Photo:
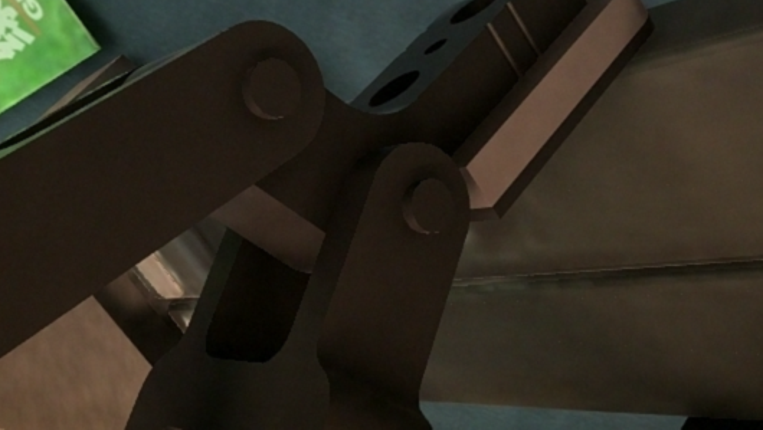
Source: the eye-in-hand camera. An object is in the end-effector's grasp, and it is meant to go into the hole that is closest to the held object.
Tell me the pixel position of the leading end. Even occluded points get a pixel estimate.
[178, 283]
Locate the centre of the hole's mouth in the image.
[129, 286]
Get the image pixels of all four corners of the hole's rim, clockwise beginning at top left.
[30, 220], [82, 176], [219, 347], [175, 394]
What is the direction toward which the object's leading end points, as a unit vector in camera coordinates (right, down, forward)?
[-0.60, 0.13, 0.79]
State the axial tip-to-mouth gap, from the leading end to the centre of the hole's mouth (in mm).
27.1
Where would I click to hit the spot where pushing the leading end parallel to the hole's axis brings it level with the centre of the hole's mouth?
[130, 288]
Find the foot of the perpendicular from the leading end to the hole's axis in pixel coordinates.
[177, 281]
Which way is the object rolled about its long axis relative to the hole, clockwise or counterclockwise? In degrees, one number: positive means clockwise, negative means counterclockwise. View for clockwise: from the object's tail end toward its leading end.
0
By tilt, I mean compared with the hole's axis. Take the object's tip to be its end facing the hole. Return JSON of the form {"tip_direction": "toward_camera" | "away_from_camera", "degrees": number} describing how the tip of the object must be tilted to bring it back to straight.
{"tip_direction": "away_from_camera", "degrees": 4}
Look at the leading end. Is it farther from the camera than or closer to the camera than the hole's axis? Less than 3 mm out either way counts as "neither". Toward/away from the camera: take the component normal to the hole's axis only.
neither
